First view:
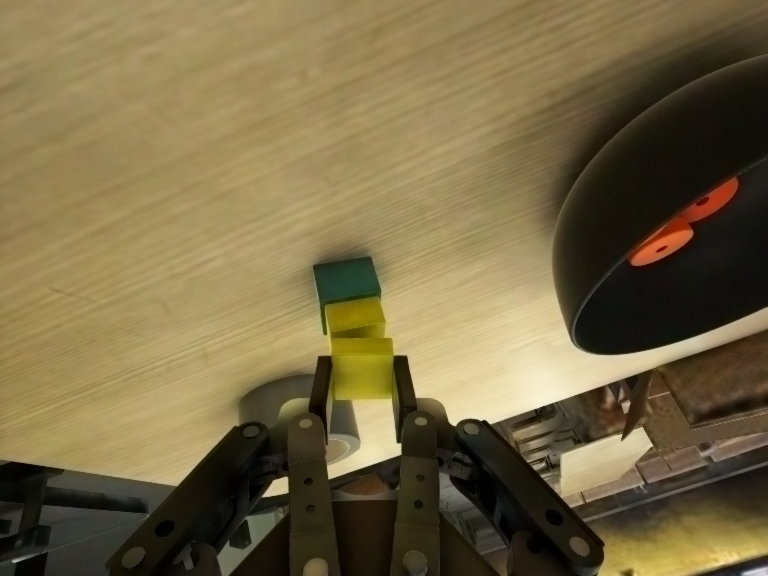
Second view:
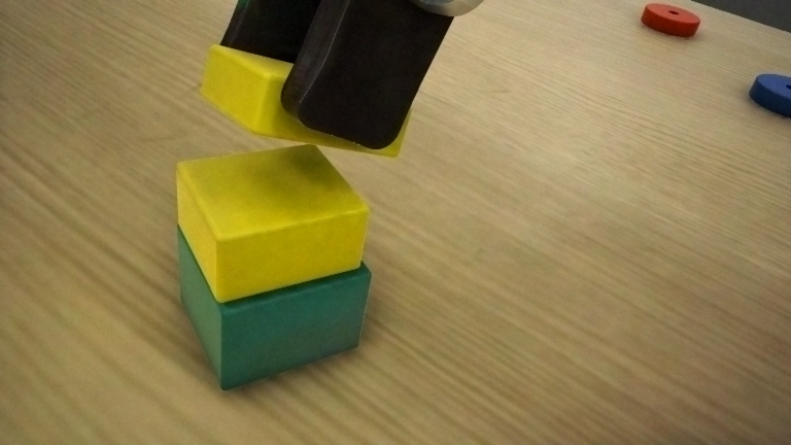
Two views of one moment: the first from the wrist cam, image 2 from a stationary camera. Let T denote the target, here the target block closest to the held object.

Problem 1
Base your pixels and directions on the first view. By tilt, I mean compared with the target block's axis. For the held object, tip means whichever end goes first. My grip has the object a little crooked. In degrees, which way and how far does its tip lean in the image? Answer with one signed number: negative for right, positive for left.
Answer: -10.1°

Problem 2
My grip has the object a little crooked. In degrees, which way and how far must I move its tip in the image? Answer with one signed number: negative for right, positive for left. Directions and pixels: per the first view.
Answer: 10.1°

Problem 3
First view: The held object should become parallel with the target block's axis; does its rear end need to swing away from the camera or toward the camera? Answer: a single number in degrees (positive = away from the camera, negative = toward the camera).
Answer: 18.4

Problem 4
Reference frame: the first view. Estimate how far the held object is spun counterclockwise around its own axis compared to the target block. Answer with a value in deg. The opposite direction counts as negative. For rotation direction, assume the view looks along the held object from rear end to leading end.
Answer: -0.1

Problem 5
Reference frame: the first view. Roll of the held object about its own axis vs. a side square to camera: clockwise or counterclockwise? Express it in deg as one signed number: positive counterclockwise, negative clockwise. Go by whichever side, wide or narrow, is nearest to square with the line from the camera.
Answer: 0.7

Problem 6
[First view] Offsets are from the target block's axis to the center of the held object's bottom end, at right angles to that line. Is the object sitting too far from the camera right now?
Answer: No
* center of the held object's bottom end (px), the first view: [362, 361]
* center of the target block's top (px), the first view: [358, 344]
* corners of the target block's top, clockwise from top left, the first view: [329, 332], [387, 322], [383, 353], [332, 363]
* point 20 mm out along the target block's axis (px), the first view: [366, 379]
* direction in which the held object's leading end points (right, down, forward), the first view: [-0.04, -0.60, 0.80]
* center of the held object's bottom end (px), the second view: [298, 128]
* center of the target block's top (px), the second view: [272, 183]
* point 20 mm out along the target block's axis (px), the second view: [277, 96]
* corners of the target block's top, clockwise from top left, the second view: [173, 160], [315, 140], [372, 207], [217, 239]
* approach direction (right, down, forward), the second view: [-0.16, 0.80, 0.58]
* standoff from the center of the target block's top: 12 mm
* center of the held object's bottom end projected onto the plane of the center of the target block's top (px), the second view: [294, 179]
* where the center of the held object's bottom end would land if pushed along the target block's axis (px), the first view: [357, 339]

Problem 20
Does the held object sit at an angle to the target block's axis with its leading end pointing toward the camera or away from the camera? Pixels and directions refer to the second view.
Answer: toward
